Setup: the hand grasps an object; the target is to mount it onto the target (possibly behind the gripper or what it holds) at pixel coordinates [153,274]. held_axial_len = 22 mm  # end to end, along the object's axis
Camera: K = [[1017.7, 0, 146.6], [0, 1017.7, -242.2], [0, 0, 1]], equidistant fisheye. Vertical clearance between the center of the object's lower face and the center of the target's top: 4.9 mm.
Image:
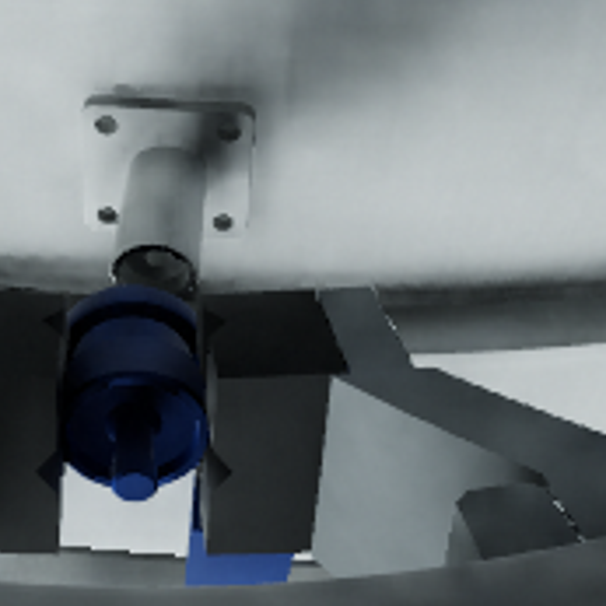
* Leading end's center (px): (131, 345)
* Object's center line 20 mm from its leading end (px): (134, 475)
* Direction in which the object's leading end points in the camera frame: [-0.02, 0.03, 1.00]
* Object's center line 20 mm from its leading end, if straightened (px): (104, 523)
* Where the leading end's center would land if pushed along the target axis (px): (136, 308)
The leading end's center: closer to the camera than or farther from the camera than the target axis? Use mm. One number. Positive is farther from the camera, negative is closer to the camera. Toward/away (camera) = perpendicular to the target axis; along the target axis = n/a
5.1
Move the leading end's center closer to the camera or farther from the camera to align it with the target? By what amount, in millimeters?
Closer, 5.1 mm
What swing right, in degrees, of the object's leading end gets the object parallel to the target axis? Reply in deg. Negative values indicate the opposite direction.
5
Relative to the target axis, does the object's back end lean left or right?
Right
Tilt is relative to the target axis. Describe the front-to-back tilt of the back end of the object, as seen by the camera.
Leaning toward the camera
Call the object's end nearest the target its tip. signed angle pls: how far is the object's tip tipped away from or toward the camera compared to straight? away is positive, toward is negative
+18°
